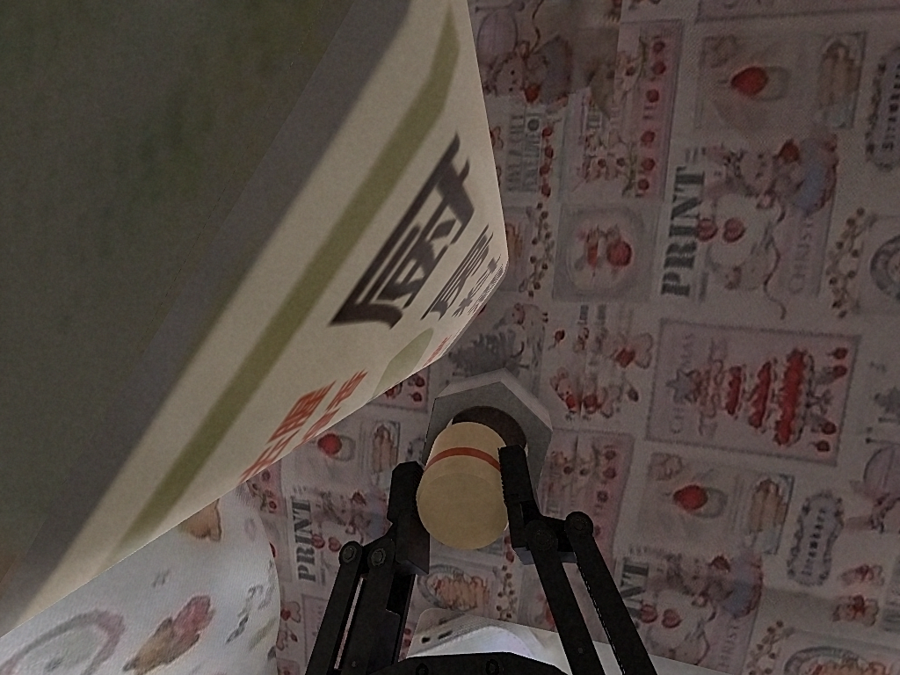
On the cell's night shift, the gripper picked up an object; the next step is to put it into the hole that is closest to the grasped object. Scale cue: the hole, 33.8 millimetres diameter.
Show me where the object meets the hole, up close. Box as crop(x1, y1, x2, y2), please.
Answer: crop(360, 330, 540, 510)
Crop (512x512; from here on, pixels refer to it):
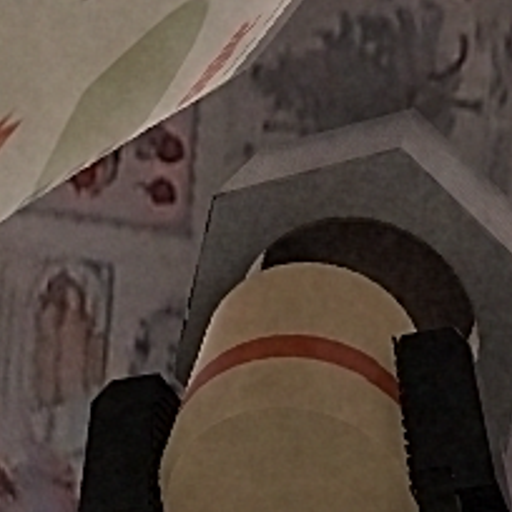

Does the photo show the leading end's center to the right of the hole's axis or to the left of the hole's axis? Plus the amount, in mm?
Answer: Left, 4.1 mm

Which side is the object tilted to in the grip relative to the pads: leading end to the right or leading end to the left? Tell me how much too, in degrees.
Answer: 0°

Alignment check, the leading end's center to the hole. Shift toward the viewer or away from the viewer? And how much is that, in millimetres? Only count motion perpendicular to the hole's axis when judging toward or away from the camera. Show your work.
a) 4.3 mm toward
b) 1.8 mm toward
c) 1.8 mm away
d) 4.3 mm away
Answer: Leading end at (312, 361), hole at (353, 335)
Gap along the axis ≈ 3.1 mm
Pushed straight in, it lands at (315, 352)
Its miss has a component of 29.6 px away from the viewer
Scale that way ≈ 6.87 px/mm
Offset = 29.6 / 6.87 = 4.3 mm
Final answer: a

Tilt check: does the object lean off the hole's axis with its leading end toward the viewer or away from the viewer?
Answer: Toward

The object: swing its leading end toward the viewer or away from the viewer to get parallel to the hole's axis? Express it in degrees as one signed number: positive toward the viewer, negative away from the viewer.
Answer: -9

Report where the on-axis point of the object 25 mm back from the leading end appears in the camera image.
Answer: (295, 482)

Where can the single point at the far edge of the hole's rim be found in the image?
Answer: (315, 445)

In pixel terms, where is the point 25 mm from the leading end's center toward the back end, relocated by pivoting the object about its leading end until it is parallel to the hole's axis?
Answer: (281, 444)
